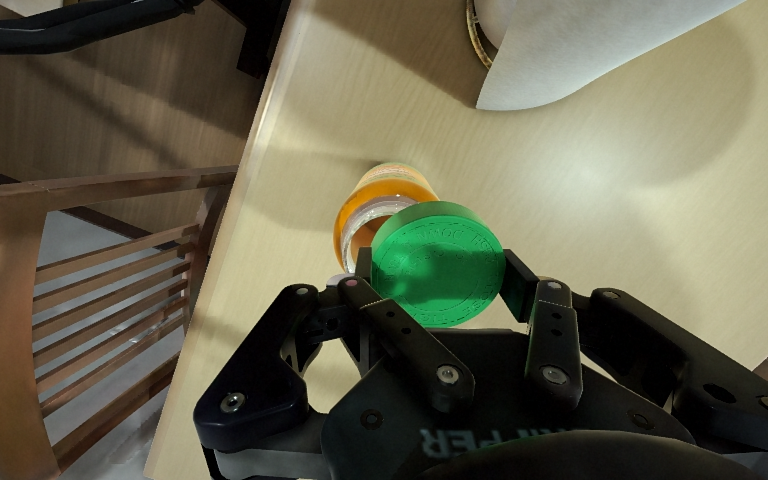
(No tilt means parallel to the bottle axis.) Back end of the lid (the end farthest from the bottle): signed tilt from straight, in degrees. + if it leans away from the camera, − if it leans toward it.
9°
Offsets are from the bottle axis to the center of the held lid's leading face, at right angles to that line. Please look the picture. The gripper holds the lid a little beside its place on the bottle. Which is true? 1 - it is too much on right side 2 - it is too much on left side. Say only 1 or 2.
1
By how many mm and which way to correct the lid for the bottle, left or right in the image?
22.5 mm left
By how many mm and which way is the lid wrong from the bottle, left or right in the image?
22.5 mm right
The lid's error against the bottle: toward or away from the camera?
Toward
